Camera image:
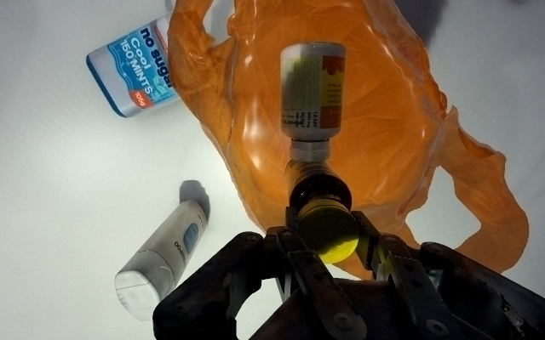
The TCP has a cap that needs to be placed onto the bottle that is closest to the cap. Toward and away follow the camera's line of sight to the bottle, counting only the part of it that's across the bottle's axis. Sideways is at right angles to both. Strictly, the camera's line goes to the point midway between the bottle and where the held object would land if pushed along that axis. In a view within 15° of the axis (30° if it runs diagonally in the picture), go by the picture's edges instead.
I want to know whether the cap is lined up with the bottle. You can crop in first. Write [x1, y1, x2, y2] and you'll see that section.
[280, 160, 380, 260]
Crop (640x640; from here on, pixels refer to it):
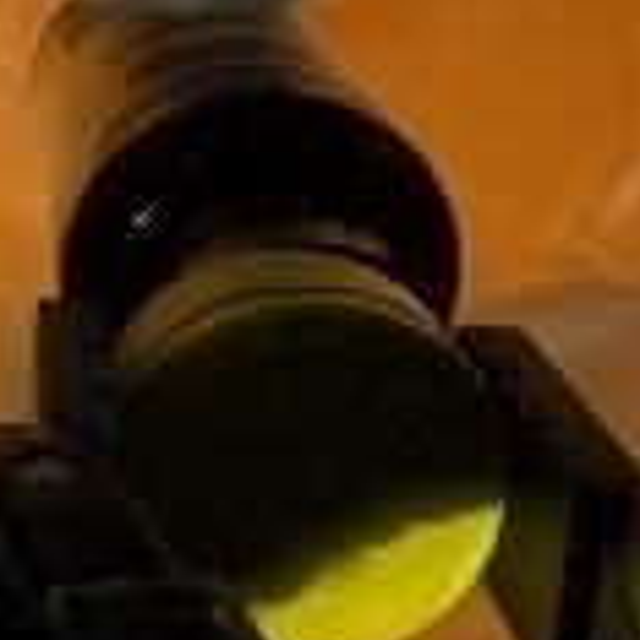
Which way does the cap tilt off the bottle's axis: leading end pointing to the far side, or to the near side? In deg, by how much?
Far side, 3°
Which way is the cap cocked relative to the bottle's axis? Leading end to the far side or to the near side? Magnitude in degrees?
Far side, 3°
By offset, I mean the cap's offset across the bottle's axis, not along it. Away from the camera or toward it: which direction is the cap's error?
Away from the camera.
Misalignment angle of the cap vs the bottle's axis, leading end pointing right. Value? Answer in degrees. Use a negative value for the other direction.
0
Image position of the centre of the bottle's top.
(304, 379)
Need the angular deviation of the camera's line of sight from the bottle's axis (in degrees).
32°
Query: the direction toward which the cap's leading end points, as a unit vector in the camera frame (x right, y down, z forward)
[0.03, -0.25, 0.97]
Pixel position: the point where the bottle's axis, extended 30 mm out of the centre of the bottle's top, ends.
(379, 549)
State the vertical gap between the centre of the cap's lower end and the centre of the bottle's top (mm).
3.8 mm
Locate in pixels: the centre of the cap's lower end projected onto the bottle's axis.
(312, 397)
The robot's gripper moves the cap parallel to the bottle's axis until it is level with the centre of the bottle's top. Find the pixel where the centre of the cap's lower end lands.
(271, 404)
